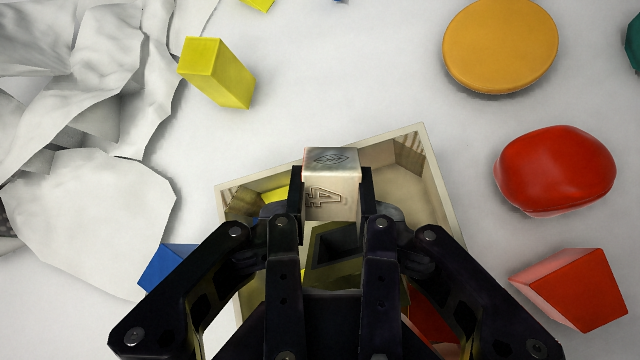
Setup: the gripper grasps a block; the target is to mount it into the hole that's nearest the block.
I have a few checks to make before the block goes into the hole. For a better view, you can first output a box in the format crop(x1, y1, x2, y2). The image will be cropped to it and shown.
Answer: crop(240, 150, 410, 320)
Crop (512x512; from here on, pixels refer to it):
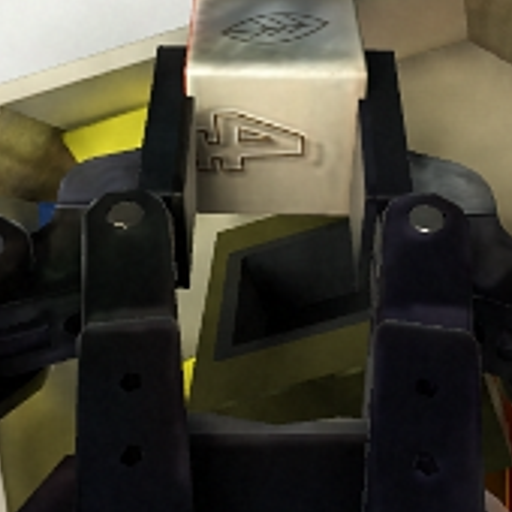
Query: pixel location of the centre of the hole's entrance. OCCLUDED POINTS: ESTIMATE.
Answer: (314, 276)
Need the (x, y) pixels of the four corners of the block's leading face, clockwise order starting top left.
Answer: (196, 122), (343, 124), (356, 218), (187, 216)
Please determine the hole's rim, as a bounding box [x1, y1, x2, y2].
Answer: [231, 214, 401, 347]
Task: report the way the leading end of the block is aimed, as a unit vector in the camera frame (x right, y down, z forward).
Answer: [0.00, 0.85, 0.52]
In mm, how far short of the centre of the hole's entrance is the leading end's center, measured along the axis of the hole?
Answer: 25.6 mm
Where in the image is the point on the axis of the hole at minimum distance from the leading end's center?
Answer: (270, 164)
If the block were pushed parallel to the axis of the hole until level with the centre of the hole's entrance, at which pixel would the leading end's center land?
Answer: (315, 280)
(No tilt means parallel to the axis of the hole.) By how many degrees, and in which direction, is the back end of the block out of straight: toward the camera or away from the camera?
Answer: 15°, toward the camera
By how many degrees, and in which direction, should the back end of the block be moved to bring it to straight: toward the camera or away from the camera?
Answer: 15°, away from the camera
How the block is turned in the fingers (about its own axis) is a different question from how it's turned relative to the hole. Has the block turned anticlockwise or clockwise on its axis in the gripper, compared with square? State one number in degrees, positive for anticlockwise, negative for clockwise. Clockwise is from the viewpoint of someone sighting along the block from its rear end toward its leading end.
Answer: 1
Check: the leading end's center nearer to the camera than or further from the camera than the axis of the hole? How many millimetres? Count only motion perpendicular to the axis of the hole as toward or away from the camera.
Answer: 1.5 mm nearer
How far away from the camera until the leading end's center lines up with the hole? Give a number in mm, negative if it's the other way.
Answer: 1.5
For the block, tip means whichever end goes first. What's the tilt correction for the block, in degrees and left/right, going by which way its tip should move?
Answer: 18° right
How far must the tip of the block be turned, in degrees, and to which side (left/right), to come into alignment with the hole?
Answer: 18 degrees, right
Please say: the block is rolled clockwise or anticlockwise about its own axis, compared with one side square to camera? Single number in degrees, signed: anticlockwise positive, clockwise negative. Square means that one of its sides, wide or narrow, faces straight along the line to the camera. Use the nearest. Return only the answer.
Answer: 2
